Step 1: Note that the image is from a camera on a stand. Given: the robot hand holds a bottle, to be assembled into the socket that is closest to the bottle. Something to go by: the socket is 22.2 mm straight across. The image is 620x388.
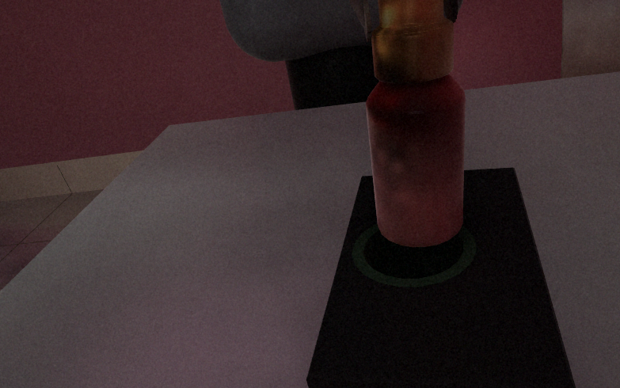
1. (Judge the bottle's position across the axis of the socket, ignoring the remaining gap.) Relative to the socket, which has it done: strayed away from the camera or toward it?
away

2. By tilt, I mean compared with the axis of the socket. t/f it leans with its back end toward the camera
false

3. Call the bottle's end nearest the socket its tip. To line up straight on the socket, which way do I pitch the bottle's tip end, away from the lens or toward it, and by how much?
Away from the lens, 2°

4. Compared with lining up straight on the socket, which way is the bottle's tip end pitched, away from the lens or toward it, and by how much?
Toward the lens, 2°

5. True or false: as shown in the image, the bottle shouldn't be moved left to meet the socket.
False

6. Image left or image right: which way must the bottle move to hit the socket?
Image left
